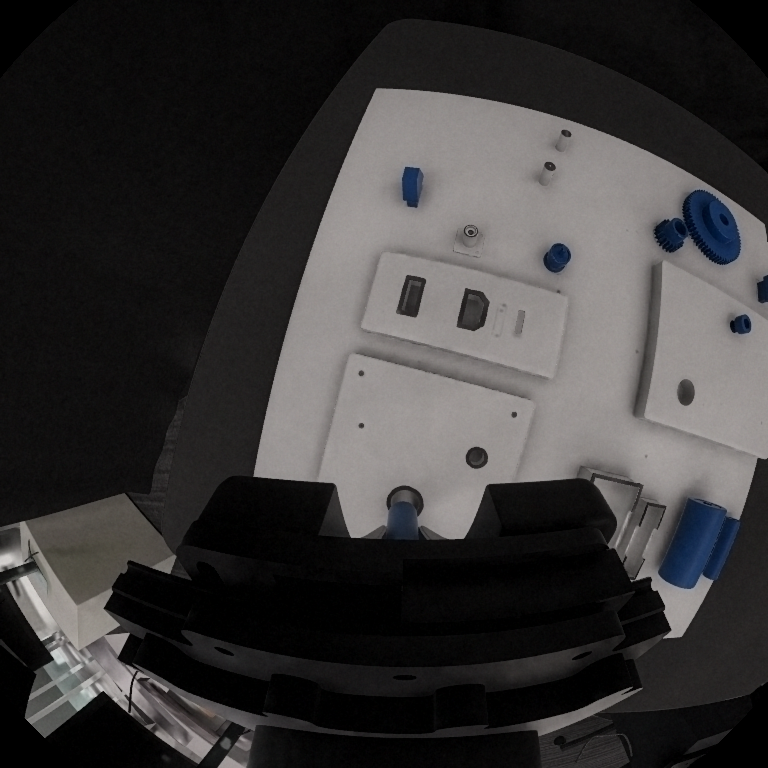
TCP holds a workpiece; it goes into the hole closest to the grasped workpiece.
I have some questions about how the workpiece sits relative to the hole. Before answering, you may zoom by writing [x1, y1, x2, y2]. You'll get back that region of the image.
[340, 460, 440, 560]
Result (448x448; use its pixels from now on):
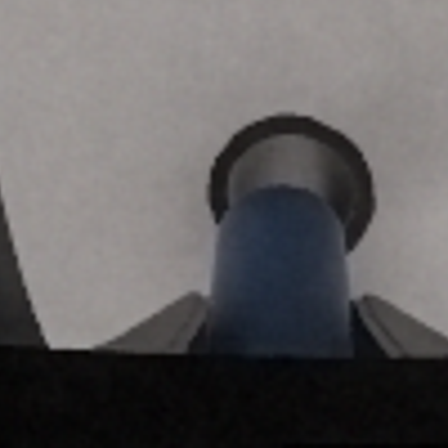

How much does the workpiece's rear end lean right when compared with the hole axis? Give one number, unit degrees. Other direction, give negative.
7

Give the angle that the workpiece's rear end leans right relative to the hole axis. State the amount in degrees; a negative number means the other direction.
7

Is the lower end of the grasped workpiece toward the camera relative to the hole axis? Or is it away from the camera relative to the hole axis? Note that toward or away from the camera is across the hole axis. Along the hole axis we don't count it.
away

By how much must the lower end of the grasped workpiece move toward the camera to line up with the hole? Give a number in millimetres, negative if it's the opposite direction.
3.4
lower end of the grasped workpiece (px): (280, 242)
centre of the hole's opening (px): (291, 196)
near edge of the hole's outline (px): (312, 137)
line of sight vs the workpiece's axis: 22°
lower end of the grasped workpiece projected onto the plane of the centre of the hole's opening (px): (288, 220)
